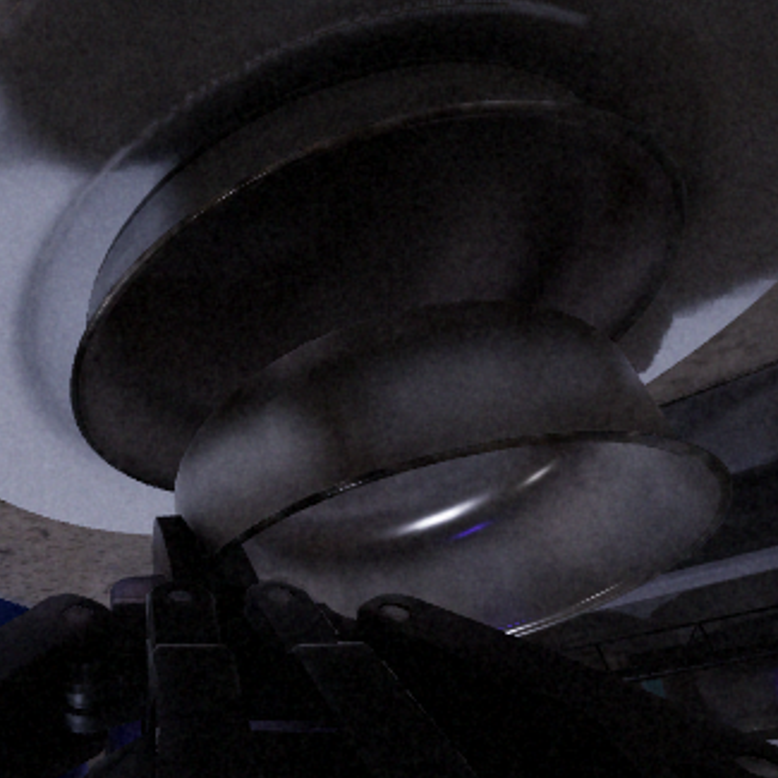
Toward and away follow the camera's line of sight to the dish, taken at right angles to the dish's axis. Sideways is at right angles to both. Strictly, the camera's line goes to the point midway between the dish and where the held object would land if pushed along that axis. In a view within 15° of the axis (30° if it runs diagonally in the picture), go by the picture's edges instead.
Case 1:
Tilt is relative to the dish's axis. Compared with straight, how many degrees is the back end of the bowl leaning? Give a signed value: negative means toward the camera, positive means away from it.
-5°
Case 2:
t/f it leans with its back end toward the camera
true
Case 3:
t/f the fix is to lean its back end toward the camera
false
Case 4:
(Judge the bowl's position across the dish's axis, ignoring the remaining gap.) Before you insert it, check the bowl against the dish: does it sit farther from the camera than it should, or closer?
Farther
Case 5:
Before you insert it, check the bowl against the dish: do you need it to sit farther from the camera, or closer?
Closer
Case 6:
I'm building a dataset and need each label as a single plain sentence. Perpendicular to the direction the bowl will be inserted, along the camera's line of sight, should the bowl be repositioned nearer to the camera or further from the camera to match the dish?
It should be repositioned nearer to the camera.
